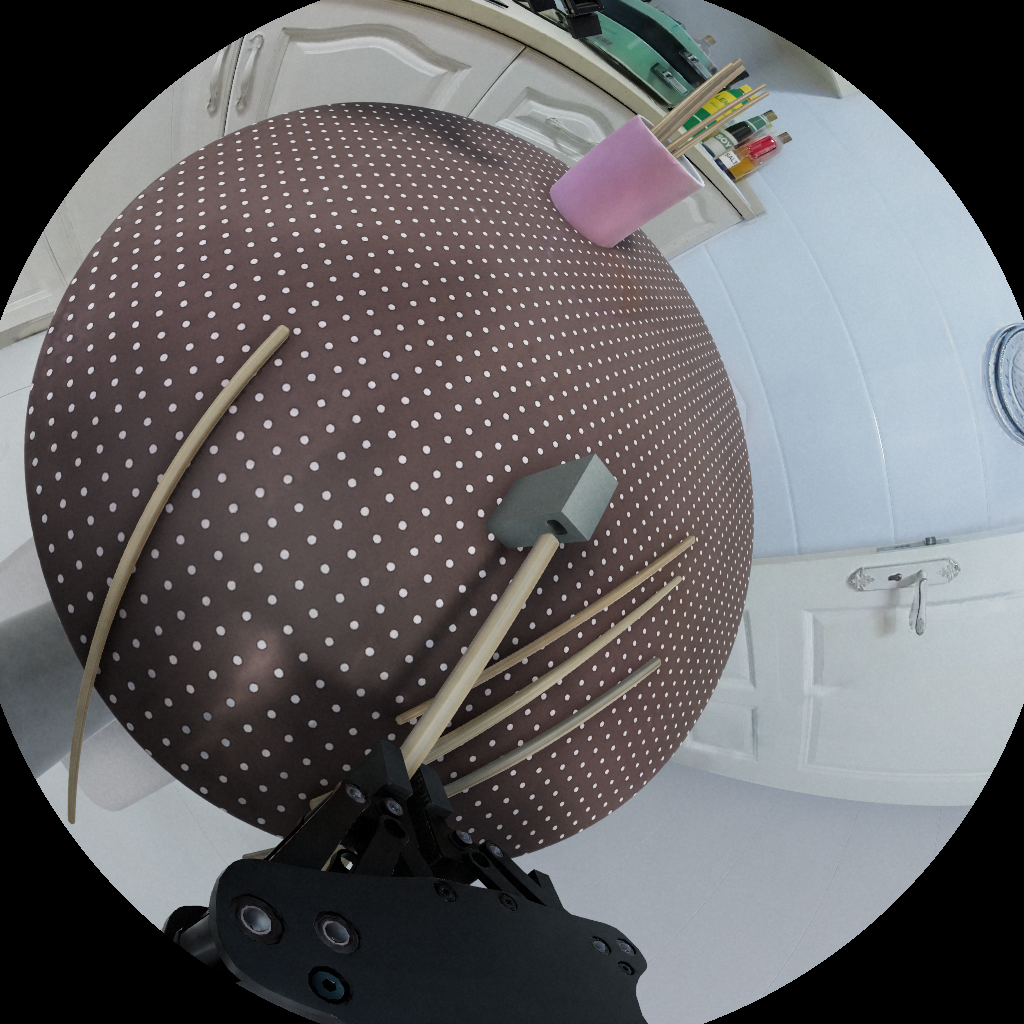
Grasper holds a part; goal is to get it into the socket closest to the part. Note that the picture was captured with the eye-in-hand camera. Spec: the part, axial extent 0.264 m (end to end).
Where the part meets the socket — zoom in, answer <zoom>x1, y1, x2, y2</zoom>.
<zoom>490, 490, 620, 620</zoom>
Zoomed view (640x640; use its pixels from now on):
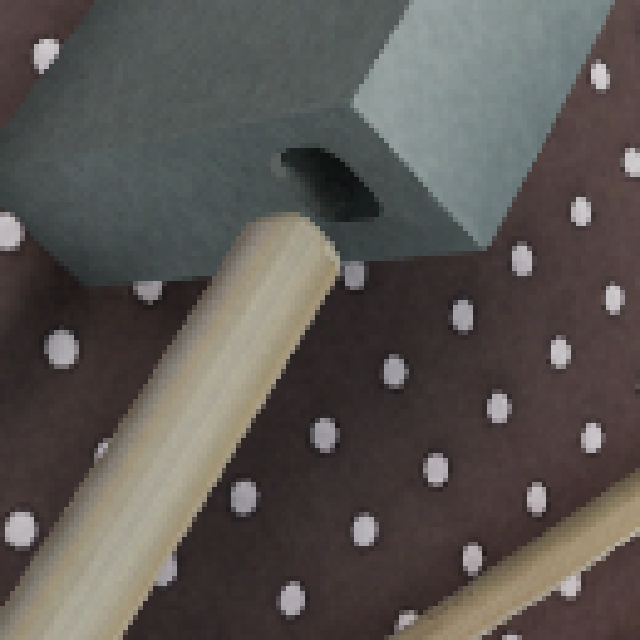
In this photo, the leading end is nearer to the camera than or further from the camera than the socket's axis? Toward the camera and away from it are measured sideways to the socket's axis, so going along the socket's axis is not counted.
nearer
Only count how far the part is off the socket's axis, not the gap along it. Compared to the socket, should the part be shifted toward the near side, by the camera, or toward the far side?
Toward the far side, 3 mm.
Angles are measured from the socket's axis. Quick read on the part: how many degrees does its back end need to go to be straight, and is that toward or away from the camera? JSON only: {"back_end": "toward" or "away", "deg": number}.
{"back_end": "away", "deg": 7}
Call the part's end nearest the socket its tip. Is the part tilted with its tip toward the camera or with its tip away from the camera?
It's tilted 7° with its tip away from the camera.
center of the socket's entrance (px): (323, 184)
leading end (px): (301, 234)
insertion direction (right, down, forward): [0.50, -0.73, 0.46]
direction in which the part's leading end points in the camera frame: [0.49, -0.67, 0.56]
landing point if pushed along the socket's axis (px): (339, 170)
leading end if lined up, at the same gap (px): (285, 248)
